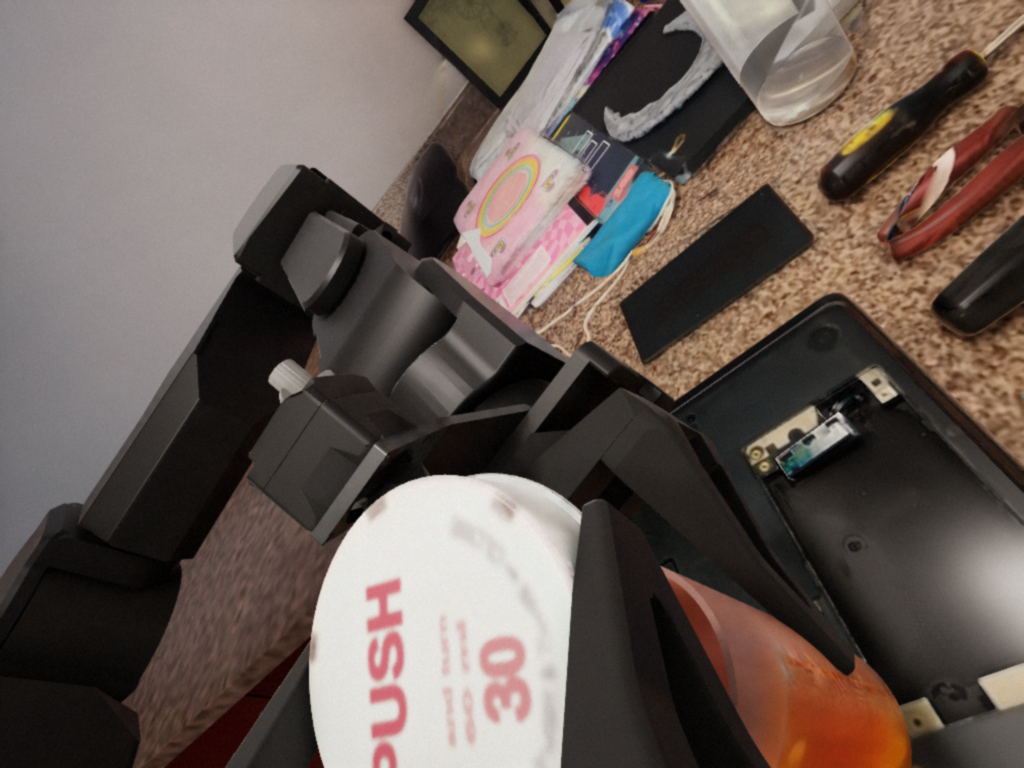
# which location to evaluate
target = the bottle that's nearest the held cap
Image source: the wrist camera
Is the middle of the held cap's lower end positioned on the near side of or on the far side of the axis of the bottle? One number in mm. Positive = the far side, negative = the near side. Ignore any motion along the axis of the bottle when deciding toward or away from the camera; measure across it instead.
0.3
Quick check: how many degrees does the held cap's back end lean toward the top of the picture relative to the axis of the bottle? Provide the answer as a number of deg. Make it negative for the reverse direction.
-15
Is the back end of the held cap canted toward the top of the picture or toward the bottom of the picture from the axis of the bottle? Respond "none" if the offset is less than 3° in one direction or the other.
Down
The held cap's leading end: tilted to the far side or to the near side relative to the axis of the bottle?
Far side
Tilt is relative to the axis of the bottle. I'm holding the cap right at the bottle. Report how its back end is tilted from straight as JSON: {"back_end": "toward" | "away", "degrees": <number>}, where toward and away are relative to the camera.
{"back_end": "toward", "degrees": 15}
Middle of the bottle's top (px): [623, 682]
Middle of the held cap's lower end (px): [483, 648]
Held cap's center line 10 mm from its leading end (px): [444, 658]
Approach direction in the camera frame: [0.73, 0.43, 0.54]
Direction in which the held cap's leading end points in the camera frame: [0.56, 0.23, 0.79]
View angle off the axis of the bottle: 38°
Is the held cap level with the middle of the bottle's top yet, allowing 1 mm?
No
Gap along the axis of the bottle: 38.3 mm
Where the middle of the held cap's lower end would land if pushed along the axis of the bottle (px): [622, 679]
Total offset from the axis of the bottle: 0.6 mm
